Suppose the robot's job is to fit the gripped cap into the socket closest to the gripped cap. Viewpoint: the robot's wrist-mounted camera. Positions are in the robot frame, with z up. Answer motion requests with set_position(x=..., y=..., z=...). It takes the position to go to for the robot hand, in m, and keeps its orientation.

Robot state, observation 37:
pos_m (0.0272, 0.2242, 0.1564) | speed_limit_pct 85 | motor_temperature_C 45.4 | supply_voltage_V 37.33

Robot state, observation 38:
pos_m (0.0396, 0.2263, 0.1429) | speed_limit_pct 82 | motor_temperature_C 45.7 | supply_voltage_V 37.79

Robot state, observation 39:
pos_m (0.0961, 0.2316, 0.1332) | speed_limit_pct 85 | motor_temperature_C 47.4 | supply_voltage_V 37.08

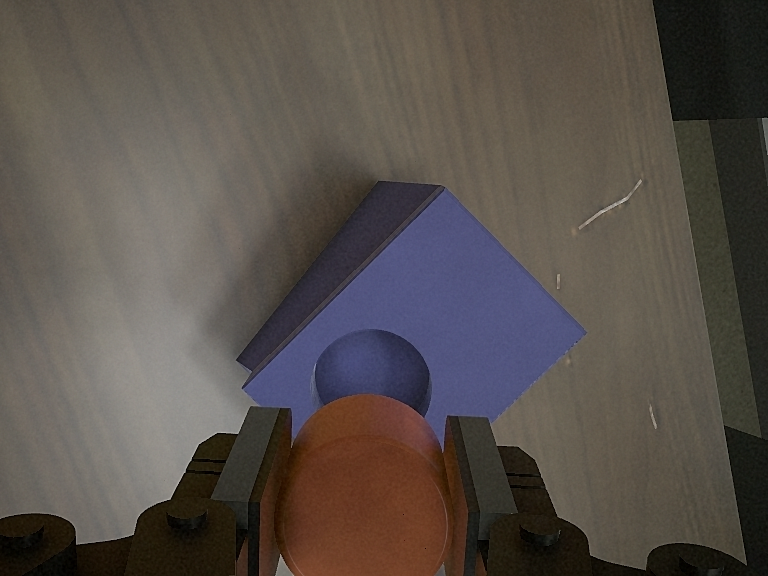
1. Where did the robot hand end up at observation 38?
(0.0396, 0.2263, 0.1429)

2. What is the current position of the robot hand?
(0.0961, 0.2316, 0.1332)

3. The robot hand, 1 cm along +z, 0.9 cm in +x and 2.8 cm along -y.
set_position(x=0.1051, y=0.2036, z=0.1432)

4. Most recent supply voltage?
37.08 V
